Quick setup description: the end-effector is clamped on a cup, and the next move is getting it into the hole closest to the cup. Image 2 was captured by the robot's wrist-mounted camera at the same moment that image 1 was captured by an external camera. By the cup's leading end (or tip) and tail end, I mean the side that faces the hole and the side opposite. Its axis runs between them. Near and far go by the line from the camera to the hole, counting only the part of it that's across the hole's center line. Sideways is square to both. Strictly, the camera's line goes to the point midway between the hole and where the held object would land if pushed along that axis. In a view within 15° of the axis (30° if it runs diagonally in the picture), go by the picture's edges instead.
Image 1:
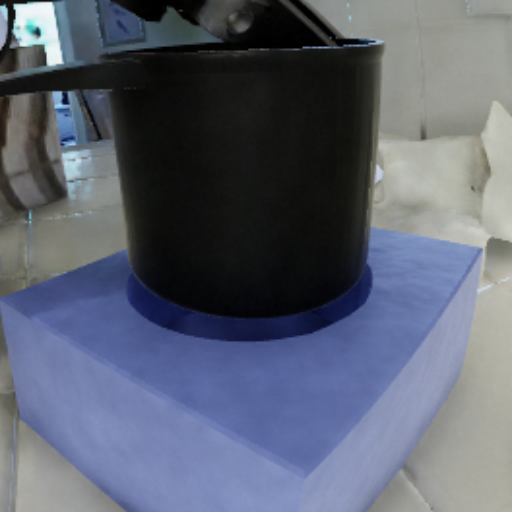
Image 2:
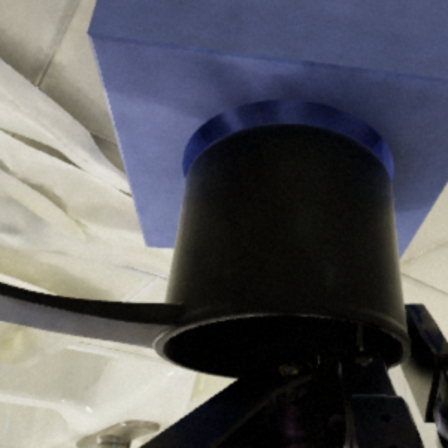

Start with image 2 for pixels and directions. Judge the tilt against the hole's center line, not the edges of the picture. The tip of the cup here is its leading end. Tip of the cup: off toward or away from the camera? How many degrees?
Toward, 3°
